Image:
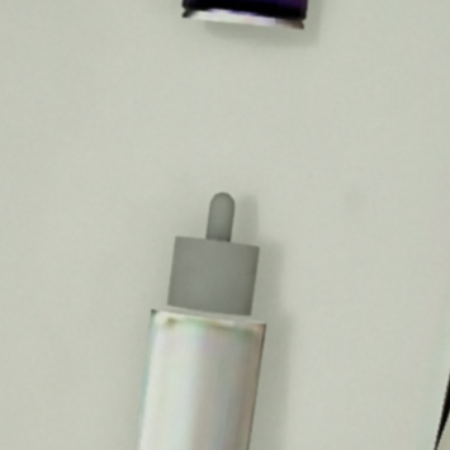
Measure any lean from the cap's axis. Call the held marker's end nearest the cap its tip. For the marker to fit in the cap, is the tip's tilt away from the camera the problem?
Yes
